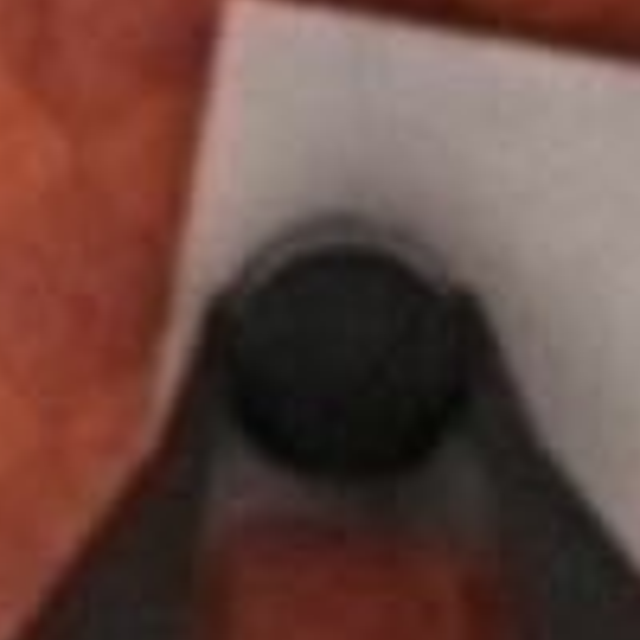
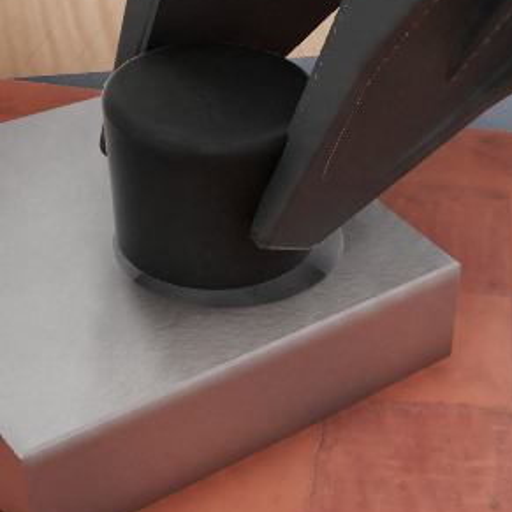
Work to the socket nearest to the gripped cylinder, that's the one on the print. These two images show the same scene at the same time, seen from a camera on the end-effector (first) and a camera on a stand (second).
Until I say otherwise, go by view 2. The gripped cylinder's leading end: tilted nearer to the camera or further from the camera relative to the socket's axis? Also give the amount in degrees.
0 deg
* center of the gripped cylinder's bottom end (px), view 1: (344, 330)
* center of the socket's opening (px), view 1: (342, 341)
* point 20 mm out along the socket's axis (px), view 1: (342, 375)
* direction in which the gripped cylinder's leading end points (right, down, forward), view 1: [0.00, -0.04, 1.00]
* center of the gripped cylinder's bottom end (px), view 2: (218, 231)
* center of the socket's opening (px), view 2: (230, 238)
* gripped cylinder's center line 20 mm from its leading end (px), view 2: (214, 114)
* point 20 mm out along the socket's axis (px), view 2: (227, 122)
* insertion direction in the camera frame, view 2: [-0.14, 0.78, 0.60]
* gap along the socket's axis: 2 mm
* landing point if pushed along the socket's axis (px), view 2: (219, 242)
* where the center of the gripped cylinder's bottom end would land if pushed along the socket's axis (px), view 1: (344, 327)
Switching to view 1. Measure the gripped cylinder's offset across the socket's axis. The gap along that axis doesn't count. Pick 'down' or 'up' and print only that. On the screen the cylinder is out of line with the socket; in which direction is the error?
up
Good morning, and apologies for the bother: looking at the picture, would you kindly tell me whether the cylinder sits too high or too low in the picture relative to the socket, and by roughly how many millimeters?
Too high, by 2 mm
